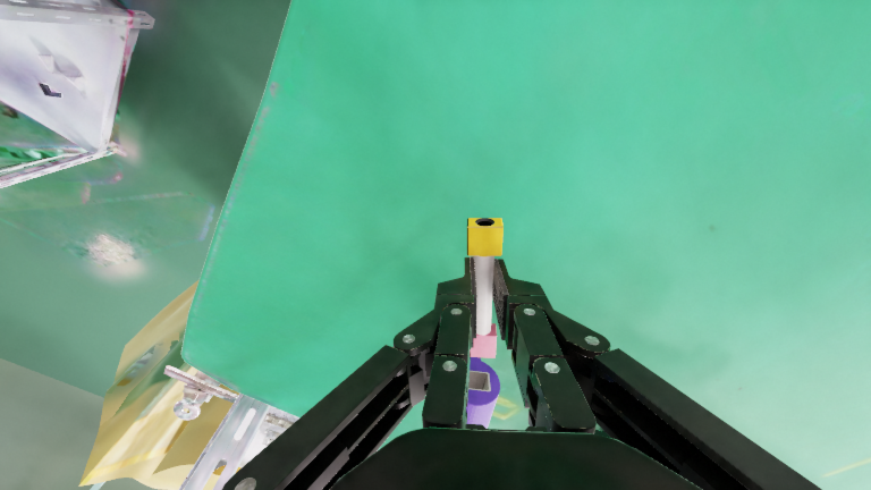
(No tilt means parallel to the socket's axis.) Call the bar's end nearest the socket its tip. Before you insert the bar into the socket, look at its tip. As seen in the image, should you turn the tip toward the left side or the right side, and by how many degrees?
The left side, 9 degrees
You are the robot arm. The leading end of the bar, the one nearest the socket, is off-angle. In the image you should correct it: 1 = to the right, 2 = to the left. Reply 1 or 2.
2
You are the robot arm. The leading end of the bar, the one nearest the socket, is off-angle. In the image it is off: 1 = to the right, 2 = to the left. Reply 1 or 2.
1
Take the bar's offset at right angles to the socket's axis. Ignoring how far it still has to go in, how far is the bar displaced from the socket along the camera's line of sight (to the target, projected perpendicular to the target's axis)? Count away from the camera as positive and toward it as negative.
-2.3 mm
